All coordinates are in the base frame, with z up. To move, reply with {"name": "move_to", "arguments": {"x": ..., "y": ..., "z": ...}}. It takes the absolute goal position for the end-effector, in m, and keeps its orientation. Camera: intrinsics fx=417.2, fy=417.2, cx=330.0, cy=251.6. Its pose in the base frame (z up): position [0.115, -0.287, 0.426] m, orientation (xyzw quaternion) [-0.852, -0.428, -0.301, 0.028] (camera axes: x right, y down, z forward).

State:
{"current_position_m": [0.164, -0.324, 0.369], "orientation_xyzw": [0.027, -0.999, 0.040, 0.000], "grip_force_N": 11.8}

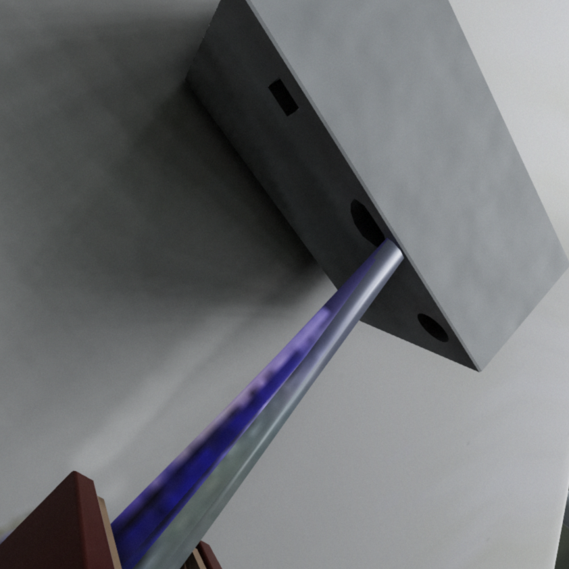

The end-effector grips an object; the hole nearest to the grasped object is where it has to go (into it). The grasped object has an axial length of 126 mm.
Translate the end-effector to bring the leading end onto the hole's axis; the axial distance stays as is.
{"name": "move_to", "arguments": {"x": 0.161, "y": -0.324, "z": 0.361}}

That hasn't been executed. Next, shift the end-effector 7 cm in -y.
{"name": "move_to", "arguments": {"x": 0.164, "y": -0.394, "z": 0.369}}
